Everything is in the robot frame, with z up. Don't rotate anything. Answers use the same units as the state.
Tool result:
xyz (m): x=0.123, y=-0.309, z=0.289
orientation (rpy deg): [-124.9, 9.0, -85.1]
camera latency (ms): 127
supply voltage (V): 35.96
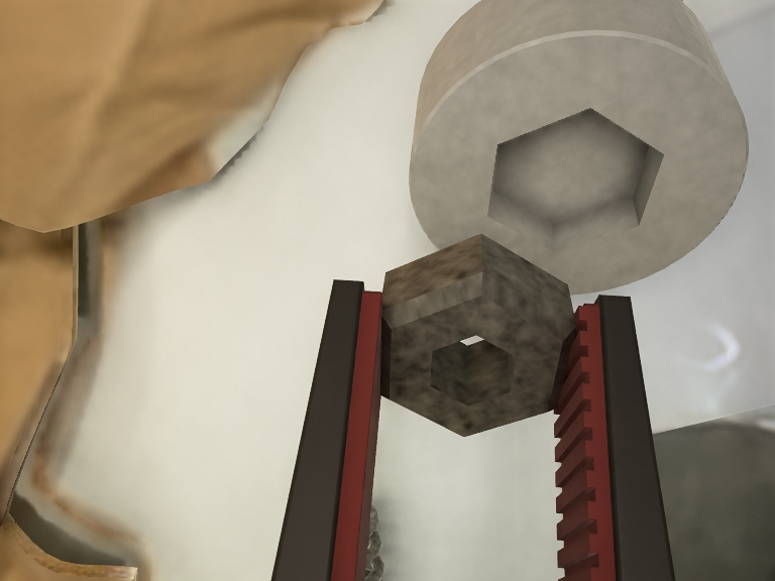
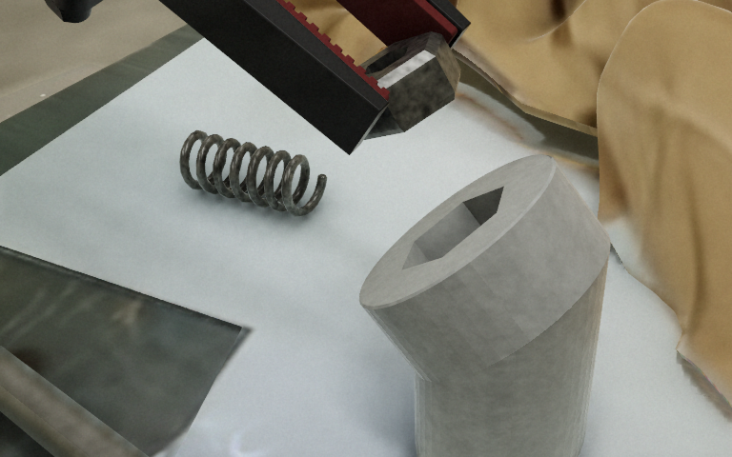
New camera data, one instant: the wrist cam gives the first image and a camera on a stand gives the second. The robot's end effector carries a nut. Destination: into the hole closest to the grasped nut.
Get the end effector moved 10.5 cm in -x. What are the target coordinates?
x=0.018, y=-0.309, z=0.289
